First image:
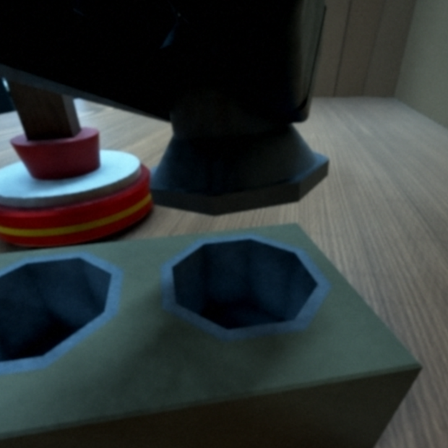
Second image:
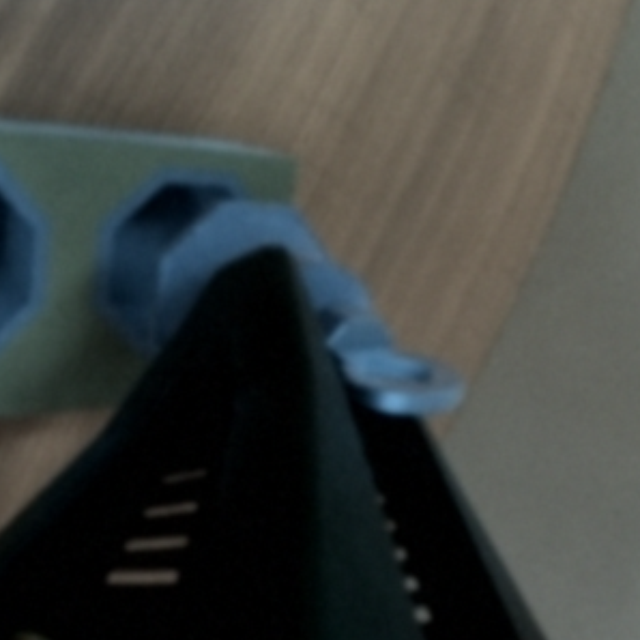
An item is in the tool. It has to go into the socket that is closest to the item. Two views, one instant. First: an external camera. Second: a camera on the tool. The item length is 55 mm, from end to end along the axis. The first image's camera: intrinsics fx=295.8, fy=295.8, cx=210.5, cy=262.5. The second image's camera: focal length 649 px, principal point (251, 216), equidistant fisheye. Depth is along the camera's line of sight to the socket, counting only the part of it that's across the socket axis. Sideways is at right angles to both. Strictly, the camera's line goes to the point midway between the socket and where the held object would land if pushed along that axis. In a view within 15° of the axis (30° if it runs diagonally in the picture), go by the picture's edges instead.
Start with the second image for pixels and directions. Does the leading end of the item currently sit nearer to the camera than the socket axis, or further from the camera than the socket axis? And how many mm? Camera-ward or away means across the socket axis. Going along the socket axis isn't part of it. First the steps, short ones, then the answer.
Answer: The second image: leading end at (240, 297), socket at (186, 265)
The first image: leading end at (234, 180), socket at (241, 275)
Let g be the gap along the axis, d the offset away from the second image's camera, and s the offset downward in the second image
s ≈ 0.2 mm
In the second image it looks 12.0 mm out along the axis: 0.52 g + 0.85 d = 12.0
In the first image it looks 21.5 mm out along the axis: 0.8 g - 0.13 d - 0.59 s = 21.5
Solving: g = 26.7 mm, d = -2.2 mm
So: 2.2 mm nearer
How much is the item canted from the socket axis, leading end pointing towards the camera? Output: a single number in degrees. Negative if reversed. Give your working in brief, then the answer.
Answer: If it were straight, the item would be seen about 37° from end-on
It's seen about 32° from end-on
Its tail end leans 37 - 32 = 5° nearer to the camera, so its leading end points further from the camera
So: -5
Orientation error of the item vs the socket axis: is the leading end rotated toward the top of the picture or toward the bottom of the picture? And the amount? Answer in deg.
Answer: 1° down
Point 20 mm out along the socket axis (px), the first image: (243, 208)
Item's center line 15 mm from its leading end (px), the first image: (228, 107)
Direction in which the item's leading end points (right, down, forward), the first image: [0.12, 0.84, 0.53]
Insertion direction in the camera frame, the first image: [0.03, 0.82, 0.57]
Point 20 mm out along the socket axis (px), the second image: (231, 291)
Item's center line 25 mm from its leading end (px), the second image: (312, 335)
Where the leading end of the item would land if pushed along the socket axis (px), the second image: (179, 261)
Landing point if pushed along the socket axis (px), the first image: (233, 274)
